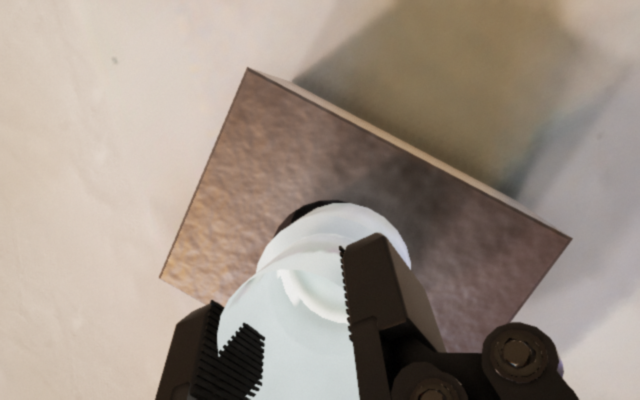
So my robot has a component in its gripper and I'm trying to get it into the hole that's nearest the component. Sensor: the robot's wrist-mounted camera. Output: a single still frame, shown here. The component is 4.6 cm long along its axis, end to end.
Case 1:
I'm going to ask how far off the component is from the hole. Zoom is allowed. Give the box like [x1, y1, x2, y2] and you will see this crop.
[210, 110, 500, 400]
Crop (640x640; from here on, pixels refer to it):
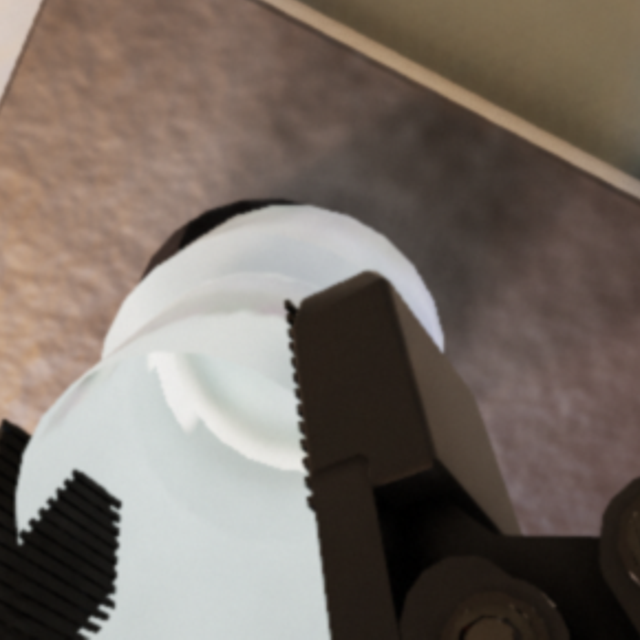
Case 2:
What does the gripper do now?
Tilt the component's tail end 5 degrees right, pivoting on its leading end. Move the component 3.8 mm left and 2.8 mm away from the camera. Then slide it straight in.
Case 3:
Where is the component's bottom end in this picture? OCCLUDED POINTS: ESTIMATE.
[295, 348]
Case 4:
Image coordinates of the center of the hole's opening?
[267, 343]
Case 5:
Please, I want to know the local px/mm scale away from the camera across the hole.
6.9
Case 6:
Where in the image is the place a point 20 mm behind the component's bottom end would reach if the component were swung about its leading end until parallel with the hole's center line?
[275, 419]
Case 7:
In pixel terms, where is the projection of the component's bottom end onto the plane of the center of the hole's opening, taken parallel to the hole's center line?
[299, 334]
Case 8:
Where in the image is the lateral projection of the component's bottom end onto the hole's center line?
[261, 357]
